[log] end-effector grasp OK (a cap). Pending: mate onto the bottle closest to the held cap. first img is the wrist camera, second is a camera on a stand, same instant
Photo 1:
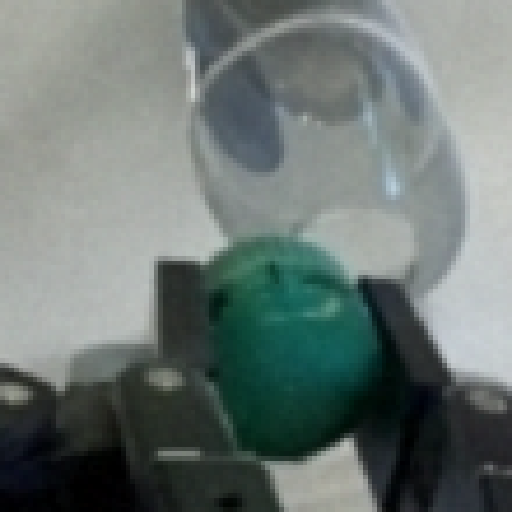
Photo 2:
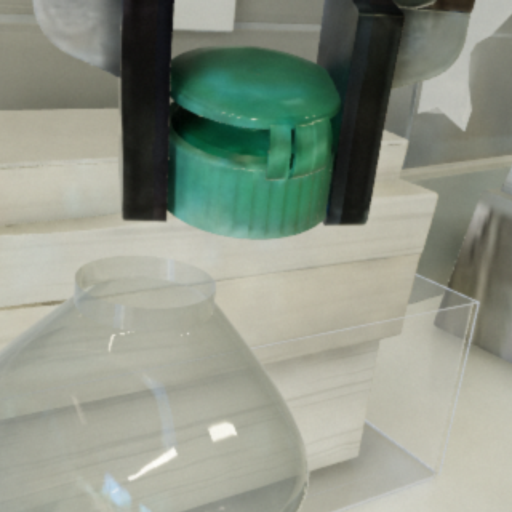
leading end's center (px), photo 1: (269, 321)
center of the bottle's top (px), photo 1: (350, 252)
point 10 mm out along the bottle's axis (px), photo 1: (357, 283)
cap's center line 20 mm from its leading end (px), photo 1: (288, 377)
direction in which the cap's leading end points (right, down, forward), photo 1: [0.06, -0.37, 0.93]
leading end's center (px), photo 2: (244, 193)
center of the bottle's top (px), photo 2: (145, 303)
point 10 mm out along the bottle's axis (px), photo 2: (149, 248)
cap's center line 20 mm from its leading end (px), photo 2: (254, 83)
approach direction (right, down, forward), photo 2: [-0.17, 0.91, 0.39]
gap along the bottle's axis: 20.2 mm
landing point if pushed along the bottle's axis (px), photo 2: (233, 301)
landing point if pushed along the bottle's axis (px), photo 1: (263, 254)

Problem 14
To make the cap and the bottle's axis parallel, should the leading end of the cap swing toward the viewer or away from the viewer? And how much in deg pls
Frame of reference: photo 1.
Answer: toward, 11°

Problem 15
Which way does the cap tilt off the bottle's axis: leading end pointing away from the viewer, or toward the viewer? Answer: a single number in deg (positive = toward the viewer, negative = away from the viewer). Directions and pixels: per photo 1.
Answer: -11

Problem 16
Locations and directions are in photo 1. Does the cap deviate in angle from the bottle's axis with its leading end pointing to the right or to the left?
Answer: left

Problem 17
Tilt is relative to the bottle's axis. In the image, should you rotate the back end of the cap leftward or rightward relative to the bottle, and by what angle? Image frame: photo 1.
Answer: Leftward, 7°

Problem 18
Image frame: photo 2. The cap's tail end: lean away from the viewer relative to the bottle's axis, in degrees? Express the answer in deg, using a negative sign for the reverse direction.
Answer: -13

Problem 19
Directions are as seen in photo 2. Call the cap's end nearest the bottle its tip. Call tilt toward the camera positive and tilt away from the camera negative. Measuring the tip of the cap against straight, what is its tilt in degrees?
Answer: -13°

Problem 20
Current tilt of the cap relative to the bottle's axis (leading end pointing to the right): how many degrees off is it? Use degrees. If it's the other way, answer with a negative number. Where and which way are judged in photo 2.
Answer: 1
